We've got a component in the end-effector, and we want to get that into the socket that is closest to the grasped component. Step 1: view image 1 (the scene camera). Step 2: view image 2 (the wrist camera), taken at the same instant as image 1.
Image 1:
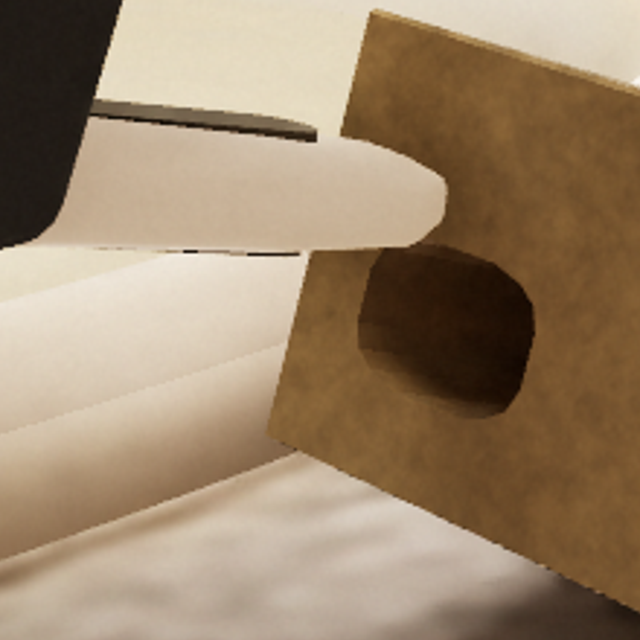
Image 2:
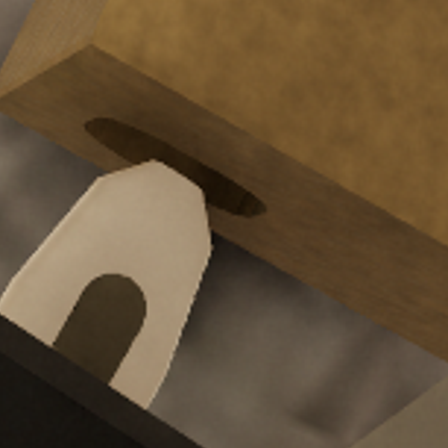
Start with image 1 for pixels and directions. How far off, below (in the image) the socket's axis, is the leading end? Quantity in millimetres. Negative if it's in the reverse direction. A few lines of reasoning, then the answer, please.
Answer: Leading end at [424, 195], socket at [443, 328]
Gap along the axis ≈ 2.5 mm
Pushed straight in, it lands at [456, 202]
Its miss has a component of 125.9 px toward the top of the picture
Scale that way ≈ 17.28 px/mm
Offset = 125.9 / 17.28 = 7.3 mm
Answer: -7.3

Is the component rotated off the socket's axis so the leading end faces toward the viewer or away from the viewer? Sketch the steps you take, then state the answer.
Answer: Leading end at [424, 195]
10 mm back along its center line: [271, 185]
If it were straight, that would be at [283, 165]
The difference has a component of 10.9 px away from the viewer
At about 12.12 px/mm, that's 10.9 / 12.12 = 0.9 mm
Its rear end leans asin(0.9 / 10) = 5° that way, so its leading end points toward the viewer
Answer: Toward

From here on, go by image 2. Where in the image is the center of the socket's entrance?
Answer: [174, 168]

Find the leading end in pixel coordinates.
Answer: [176, 176]

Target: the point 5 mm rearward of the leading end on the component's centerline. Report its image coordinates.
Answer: [140, 238]

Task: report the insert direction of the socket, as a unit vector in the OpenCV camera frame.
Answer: [0.43, -0.82, 0.37]

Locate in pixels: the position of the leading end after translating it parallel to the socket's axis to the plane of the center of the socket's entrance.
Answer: [190, 144]
